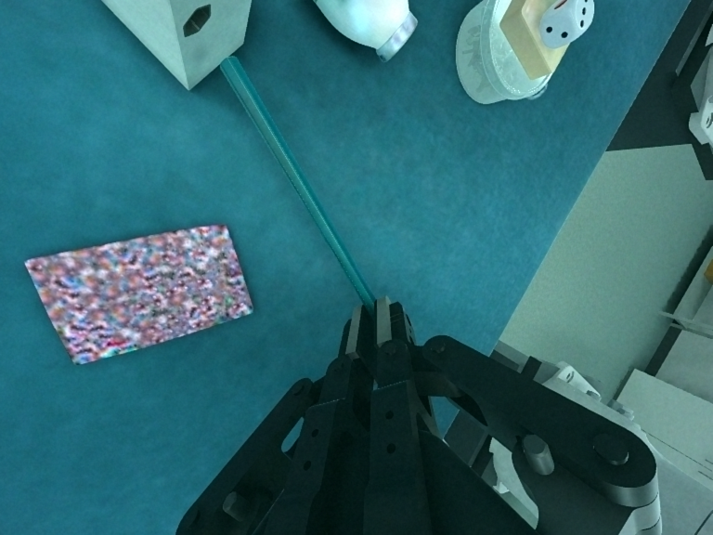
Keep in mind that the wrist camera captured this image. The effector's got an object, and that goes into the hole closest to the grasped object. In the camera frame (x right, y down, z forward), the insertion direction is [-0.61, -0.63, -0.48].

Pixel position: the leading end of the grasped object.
[227, 61]

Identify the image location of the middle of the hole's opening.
[197, 21]

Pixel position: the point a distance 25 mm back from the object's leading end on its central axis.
[267, 129]

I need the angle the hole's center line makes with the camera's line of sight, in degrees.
72

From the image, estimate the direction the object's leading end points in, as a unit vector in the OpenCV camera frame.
[-0.46, -0.80, -0.38]

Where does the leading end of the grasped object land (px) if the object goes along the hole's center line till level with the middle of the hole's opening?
[203, 32]

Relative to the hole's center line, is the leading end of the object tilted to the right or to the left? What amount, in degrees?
12 degrees right

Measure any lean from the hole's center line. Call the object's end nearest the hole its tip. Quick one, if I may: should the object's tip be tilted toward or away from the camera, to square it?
Toward

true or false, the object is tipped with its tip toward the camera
false

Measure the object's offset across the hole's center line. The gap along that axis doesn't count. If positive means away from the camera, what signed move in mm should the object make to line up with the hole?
-9.7 mm
